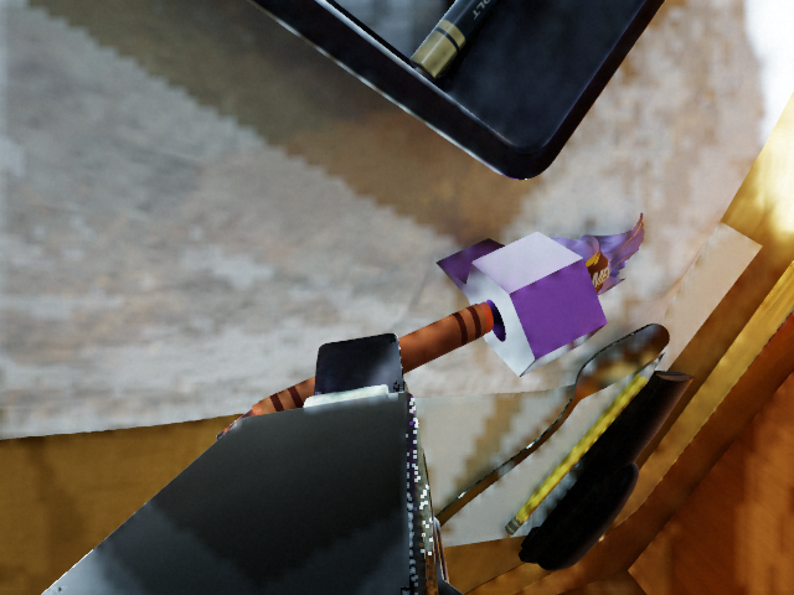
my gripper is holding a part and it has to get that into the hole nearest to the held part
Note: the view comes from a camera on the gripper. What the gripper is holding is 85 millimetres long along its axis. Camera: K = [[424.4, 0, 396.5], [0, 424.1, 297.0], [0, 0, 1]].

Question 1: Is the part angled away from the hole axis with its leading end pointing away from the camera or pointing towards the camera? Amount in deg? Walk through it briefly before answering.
If it were straight, the part would be seen about 71° from end-on
It's seen about 64° from end-on
Its rear end leans 71 - 64 = 7° towards the camera, so its leading end points away from the camera
Answer: 7° away
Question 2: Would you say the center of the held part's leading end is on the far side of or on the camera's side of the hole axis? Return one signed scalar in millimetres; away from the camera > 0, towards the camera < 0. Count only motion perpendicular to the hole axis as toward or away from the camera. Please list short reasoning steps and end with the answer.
Leading end at [487, 316], hole at [495, 320]
Gap along the axis ≈ 5.8 mm
Pushed straight in, it lands at [503, 308]
Its miss has a component of 12.8 px towards the camera
Scale that way ≈ 1.08 px/mm
Offset = 12.8 / 1.08 = 11.9 mm
Answer: -11.9
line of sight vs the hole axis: 70°
